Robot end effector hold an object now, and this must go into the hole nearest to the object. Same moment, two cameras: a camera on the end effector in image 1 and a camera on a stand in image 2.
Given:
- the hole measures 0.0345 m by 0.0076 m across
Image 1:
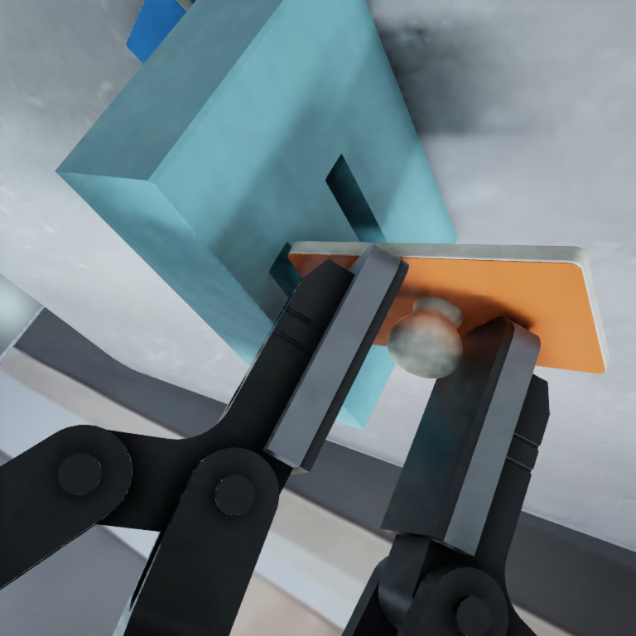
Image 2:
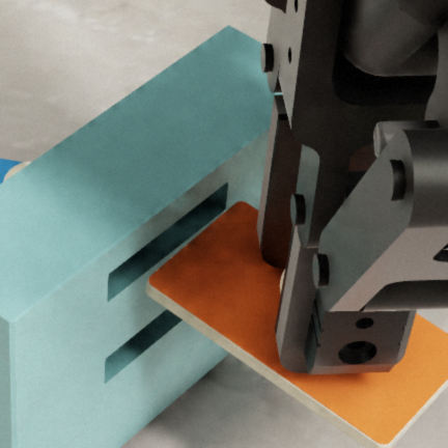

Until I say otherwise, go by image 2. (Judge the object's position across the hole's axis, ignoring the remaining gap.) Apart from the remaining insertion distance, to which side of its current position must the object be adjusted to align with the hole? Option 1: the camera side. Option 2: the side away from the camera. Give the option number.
1
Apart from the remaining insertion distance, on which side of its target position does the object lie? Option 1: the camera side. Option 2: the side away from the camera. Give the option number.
2
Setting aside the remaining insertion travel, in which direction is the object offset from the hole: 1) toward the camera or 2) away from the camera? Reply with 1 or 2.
2
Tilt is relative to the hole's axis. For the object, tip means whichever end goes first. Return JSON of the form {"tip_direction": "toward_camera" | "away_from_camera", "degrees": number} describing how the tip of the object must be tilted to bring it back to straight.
{"tip_direction": "away_from_camera", "degrees": 6}
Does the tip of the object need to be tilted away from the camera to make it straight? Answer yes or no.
yes
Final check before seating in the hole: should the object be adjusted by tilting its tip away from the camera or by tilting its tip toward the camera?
It should be adjusted by tilting its tip 6° away from the camera.
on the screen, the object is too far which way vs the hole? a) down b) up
b
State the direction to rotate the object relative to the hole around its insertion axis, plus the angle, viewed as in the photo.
counterclockwise, 2°
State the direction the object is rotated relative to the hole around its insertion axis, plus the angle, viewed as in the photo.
clockwise, 2°
